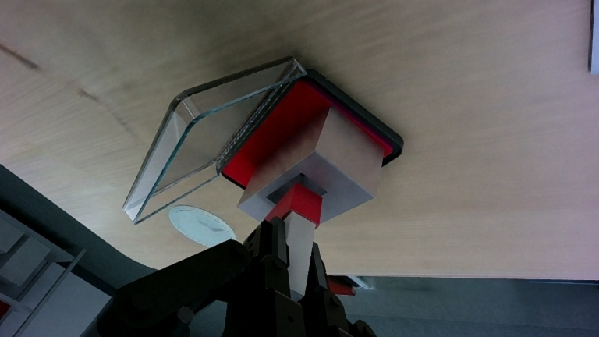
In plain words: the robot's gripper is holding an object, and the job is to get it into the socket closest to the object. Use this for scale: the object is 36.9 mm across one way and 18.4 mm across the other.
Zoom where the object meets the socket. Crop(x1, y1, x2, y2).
crop(220, 150, 340, 270)
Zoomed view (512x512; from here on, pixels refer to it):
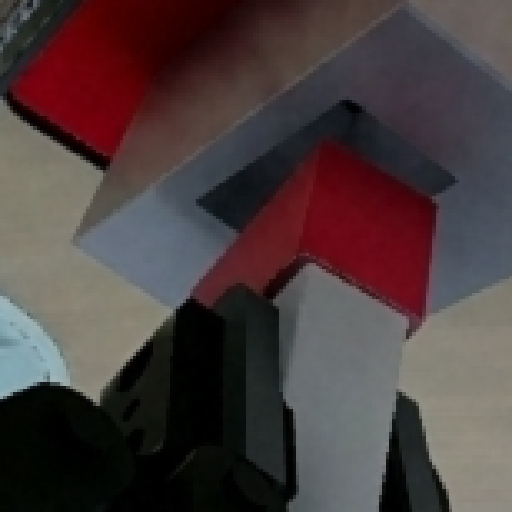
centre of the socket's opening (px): (320, 192)
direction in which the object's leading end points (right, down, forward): [0.13, -0.58, 0.80]
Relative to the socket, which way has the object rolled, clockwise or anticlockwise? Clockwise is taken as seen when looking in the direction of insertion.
anticlockwise
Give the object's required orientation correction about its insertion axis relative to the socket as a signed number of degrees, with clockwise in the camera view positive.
7°
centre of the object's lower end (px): (309, 250)
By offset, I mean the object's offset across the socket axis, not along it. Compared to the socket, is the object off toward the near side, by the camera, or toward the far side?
Toward the far side, 5.6 mm.
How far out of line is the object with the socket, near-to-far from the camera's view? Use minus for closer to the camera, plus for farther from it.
+5.6 mm
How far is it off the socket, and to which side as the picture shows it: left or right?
1.4 mm to the right
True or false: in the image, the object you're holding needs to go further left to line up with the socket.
True
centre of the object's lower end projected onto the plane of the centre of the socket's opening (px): (321, 217)
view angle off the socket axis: 54 degrees
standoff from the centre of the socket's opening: 5.9 mm
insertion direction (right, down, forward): [0.28, -0.71, 0.64]
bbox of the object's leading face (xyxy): [188, 135, 440, 352]
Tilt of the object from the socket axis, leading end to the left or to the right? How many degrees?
left, 5 degrees
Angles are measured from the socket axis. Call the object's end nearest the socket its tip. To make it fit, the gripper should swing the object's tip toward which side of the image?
Right
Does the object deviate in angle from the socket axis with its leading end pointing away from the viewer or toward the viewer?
away
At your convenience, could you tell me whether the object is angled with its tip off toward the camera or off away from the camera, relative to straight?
Away
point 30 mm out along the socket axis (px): (252, 374)
